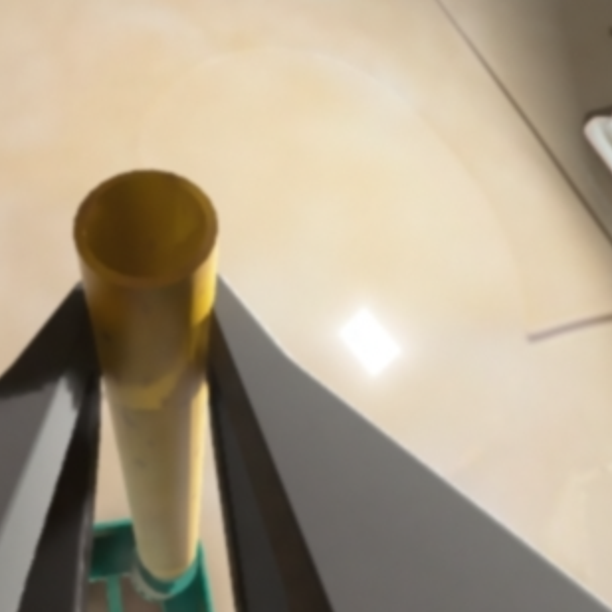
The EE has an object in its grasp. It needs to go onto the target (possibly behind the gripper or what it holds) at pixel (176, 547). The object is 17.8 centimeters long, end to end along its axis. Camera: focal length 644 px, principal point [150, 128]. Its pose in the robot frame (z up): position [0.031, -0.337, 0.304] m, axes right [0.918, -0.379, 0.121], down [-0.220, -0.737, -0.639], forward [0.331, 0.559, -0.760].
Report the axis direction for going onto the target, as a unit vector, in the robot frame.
[0.00, 0.00, -1.00]
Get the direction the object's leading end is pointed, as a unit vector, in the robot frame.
[0.11, -0.13, -0.98]
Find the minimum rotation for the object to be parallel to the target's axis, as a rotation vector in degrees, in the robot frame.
[8, 7, 0]
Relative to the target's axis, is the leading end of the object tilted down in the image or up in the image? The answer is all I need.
down
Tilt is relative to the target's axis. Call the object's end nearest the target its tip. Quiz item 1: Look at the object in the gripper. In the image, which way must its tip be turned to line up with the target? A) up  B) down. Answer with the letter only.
A
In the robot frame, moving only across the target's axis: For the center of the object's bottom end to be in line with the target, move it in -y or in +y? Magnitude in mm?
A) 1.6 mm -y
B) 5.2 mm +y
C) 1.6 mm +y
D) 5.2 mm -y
A
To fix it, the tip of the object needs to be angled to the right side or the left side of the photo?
It needs to be angled to the left side.
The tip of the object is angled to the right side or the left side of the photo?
It is angled to the right side.
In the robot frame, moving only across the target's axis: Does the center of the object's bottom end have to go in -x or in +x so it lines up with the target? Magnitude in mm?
+x, 4.2 mm
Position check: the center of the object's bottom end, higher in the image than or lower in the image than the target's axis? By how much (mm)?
lower, 0.1 mm
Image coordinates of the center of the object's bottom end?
[167, 543]
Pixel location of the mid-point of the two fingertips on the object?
[151, 303]
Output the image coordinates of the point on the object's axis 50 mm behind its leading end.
[164, 499]
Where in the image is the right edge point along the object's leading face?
[196, 542]
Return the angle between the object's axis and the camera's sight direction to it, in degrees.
12°
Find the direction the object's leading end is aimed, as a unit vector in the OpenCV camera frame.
[0.03, 0.70, 0.71]
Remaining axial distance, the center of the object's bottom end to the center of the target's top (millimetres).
Unclear when looking along the axis: roughly 0 to 20 mm. A side view would help.
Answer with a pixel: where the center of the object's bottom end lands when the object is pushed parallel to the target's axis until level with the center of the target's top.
[163, 547]
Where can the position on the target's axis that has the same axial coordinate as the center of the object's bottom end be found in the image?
[180, 543]
